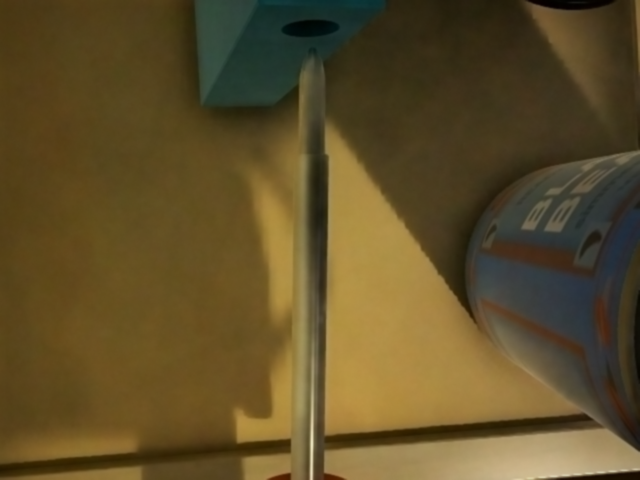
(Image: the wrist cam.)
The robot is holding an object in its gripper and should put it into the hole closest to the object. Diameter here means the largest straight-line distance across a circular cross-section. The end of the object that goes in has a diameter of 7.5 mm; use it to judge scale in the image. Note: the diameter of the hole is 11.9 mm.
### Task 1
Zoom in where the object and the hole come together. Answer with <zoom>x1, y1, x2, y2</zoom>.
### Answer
<zoom>180, 0, 390, 210</zoom>
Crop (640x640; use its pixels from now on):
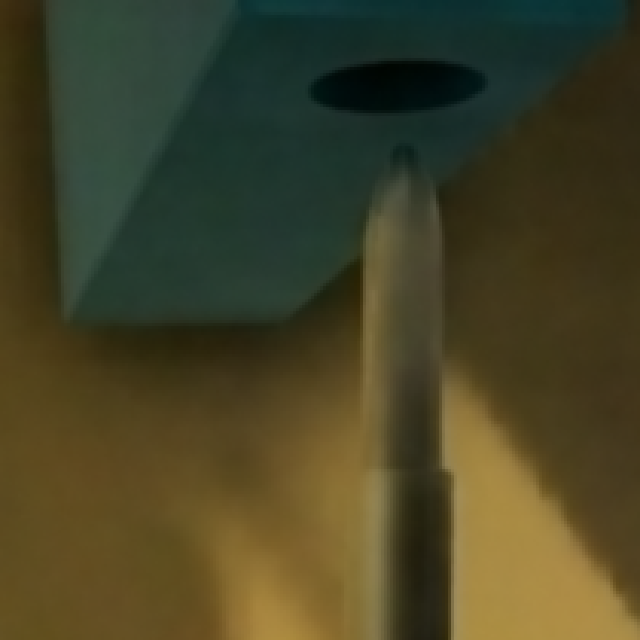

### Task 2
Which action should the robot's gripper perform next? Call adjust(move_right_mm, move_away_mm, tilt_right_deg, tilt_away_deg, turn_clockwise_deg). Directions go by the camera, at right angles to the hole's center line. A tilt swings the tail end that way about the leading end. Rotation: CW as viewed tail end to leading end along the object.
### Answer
adjust(-0.2, -4.5, 4, -4, 0)

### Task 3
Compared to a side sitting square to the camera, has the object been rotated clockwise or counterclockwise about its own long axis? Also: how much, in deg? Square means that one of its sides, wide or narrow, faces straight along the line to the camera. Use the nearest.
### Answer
Clockwise, 16°
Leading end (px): (404, 146)
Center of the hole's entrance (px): (397, 87)
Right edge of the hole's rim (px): (487, 82)
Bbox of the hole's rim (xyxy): [308, 60, 487, 113]
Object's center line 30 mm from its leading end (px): (399, 585)
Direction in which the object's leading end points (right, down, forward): [0.01, -0.99, -0.11]
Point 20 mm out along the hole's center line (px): (414, 392)
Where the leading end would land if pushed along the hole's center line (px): (402, 106)
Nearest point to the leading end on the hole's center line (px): (399, 128)
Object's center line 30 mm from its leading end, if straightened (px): (428, 585)
